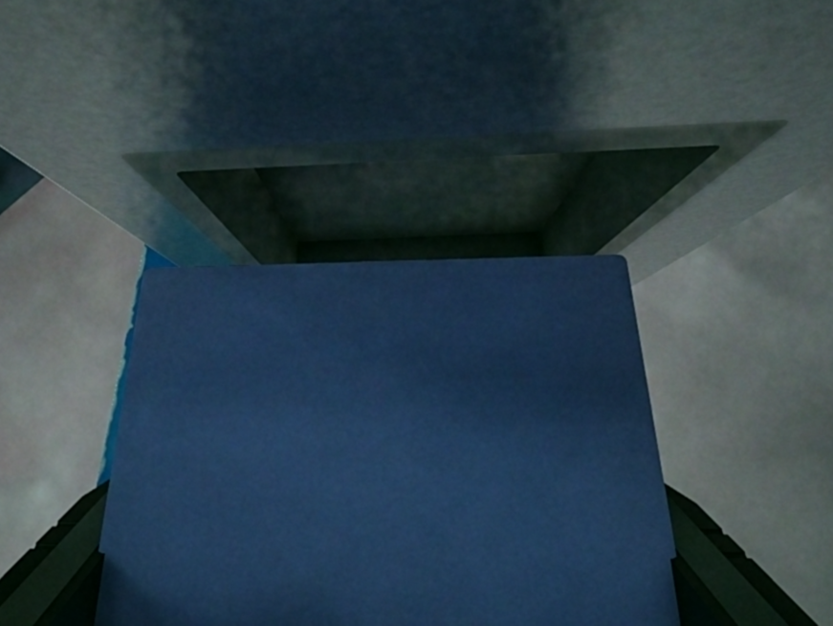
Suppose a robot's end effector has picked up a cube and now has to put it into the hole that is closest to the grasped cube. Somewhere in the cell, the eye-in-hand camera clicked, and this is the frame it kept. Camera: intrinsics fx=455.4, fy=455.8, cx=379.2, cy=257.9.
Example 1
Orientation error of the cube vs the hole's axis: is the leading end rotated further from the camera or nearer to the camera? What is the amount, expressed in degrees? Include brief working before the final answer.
If it were straight, the cube would be seen about 76° from end-on
It's seen about 79° from end-on
Its back end leans 79 - 76 = 3° further from the camera, so its leading end points nearer to the camera
So: nearer, 3°
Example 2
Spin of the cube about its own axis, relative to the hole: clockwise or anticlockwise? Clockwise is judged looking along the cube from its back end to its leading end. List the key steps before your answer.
Across its leading end, its midline runs from [225, 307] to [545, 299]
Matched to the hole, that would run from [227, 308] to [547, 298]
So it's rolled about 2° clockwise
So: clockwise
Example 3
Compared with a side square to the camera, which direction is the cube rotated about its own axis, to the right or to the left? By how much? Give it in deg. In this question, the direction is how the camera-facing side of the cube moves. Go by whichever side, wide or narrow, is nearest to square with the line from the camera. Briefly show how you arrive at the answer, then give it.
Across its leading end, its midline runs from [225, 307] to [545, 299]
Square to the camera, that would run from [225, 307] to [545, 299]
So it's rolled about 0°
So: 0°
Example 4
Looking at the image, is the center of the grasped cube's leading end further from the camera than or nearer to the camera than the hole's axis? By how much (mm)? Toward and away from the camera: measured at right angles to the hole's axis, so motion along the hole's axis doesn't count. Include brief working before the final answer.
Leading end at [384, 303], hole at [428, 253]
Gap along the axis ≈ 9.3 mm
Pushed straight in, it lands at [383, 262]
Its miss has a component of 7.1 px further from the camera
Scale that way ≈ 1.55 px/mm
Offset = 7.1 / 1.55 = 4.6 mm
So: further, 4.6 mm
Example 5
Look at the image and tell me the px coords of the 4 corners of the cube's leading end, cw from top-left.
[141, 263], [628, 251], [504, 323], [266, 328]
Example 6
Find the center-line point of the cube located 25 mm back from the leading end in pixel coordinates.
[387, 427]
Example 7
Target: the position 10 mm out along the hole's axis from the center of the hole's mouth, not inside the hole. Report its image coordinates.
[431, 299]
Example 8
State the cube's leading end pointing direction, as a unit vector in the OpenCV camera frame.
[-0.02, -0.96, 0.28]
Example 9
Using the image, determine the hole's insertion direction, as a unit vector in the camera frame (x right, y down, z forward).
[-0.02, -0.94, 0.33]
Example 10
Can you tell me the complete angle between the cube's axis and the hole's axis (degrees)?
3°
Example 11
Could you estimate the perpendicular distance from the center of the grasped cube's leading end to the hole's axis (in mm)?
10.8 mm
